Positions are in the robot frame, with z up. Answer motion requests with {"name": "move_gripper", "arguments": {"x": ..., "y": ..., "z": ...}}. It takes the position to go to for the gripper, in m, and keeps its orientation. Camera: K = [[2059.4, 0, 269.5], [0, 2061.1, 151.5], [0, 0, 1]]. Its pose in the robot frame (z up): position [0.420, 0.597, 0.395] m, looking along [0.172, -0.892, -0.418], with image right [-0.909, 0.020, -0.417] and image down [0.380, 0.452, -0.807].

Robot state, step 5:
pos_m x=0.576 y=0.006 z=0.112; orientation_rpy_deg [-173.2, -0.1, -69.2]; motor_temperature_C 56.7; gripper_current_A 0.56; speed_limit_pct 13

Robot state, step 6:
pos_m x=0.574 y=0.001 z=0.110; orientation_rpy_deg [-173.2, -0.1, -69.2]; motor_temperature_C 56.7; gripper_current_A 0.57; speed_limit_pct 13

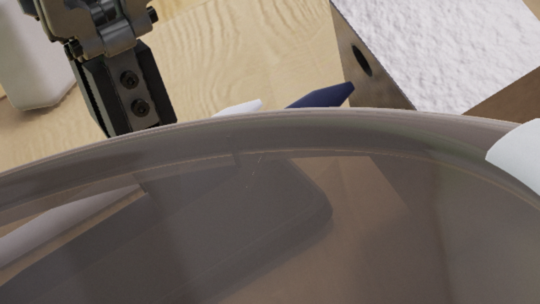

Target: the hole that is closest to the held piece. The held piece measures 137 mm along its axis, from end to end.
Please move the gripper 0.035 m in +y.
{"name": "move_gripper", "arguments": {"x": 0.574, "y": 0.036, "z": 0.110}}
